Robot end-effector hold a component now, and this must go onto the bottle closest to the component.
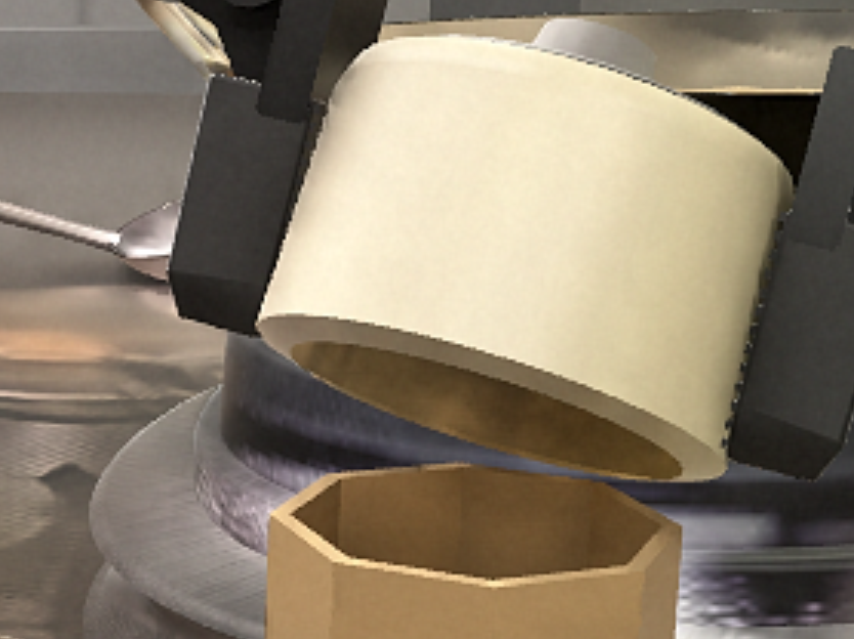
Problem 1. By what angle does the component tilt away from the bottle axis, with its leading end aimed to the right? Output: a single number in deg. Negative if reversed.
-14

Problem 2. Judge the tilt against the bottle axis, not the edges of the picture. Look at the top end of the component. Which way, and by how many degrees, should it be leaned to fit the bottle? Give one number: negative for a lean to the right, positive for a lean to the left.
+14°

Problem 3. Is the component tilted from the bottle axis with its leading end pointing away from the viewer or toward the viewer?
toward

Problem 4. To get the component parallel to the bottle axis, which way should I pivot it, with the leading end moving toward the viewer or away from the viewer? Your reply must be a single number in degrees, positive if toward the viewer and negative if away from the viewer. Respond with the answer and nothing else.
-24

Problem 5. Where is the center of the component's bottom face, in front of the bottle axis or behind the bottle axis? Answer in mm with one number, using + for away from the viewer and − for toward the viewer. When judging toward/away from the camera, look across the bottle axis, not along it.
-0.3
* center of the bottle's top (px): [476, 519]
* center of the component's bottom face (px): [483, 415]
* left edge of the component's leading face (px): [251, 344]
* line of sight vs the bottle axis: 73°
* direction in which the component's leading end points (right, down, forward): [-0.30, 0.94, -0.17]
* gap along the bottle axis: 8.3 mm
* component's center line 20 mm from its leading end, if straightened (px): [498, 153]
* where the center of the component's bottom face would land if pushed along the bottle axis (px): [477, 520]
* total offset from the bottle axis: 0.3 mm
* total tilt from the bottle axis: 27°
